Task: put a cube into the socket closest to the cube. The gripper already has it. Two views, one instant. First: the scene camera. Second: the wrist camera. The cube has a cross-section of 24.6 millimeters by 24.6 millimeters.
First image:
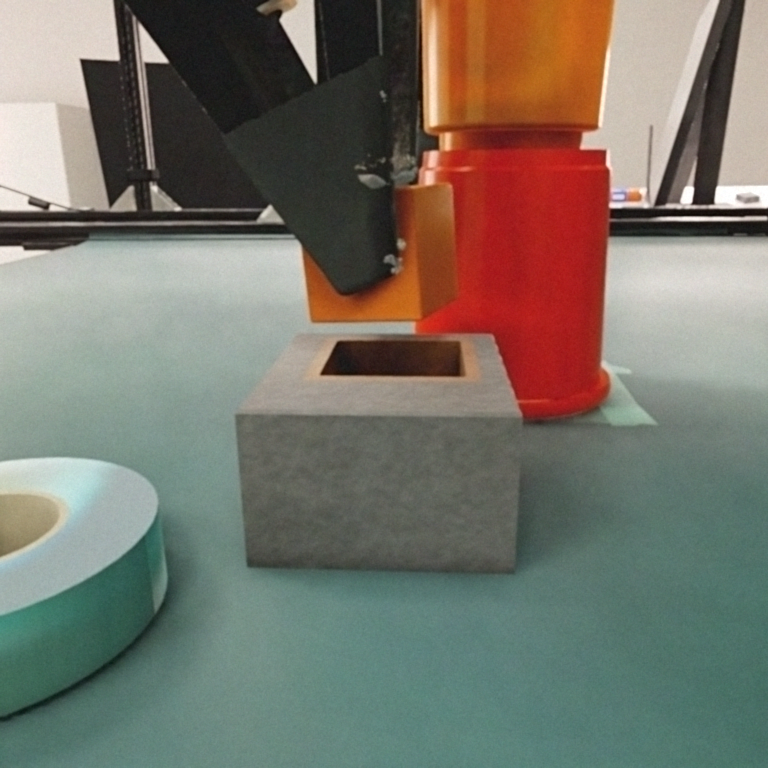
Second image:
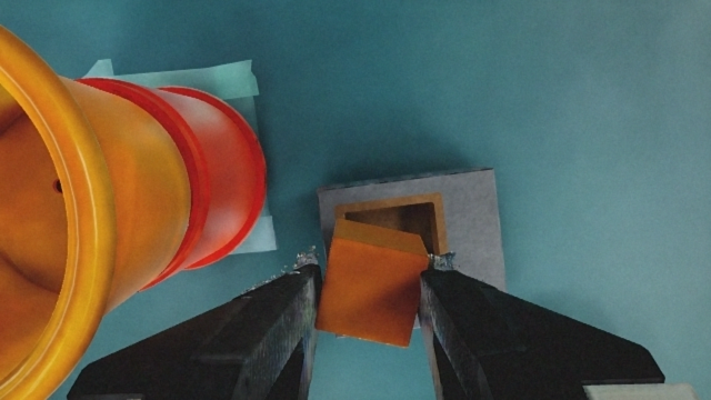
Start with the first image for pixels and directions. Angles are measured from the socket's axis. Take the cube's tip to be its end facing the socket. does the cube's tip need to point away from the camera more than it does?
yes

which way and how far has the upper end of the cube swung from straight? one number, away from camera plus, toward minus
+2°

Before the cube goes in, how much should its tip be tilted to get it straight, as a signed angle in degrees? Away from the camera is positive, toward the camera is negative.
+2°

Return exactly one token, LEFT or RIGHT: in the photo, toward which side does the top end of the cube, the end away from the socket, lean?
LEFT

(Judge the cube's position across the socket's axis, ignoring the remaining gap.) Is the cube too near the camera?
No

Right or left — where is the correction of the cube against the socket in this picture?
Right

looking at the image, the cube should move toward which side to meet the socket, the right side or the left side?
the right side
